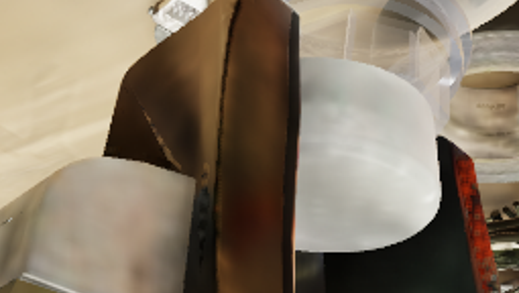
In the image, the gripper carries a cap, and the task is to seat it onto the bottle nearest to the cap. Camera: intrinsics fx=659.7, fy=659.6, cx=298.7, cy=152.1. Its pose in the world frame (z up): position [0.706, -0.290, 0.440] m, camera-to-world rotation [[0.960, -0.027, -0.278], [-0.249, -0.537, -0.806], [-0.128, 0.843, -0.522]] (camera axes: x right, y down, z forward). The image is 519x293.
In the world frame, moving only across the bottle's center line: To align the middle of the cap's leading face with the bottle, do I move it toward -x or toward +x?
+x

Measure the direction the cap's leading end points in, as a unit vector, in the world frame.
[-0.04, 0.02, -1.00]

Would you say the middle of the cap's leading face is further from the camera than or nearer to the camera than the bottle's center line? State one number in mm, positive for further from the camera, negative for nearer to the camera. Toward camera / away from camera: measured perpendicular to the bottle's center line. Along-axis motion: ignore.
-0.1

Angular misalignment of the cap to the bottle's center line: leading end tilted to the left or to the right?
Left

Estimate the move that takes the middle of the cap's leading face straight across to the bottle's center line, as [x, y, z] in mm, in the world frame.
[4.0, -1.2, 0.0]

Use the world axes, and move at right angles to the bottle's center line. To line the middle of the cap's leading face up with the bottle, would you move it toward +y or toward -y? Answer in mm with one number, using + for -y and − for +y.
1.2

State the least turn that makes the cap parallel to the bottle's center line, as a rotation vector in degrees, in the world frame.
[-1, -2, 0]

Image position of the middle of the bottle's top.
[356, 119]

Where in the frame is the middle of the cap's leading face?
[321, 127]

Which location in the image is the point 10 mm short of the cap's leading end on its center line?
[315, 200]

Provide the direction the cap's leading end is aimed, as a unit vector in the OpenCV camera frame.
[0.08, -0.85, 0.52]

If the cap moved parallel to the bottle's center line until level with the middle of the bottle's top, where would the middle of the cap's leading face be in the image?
[323, 115]

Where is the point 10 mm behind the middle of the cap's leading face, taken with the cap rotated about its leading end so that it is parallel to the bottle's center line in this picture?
[311, 200]
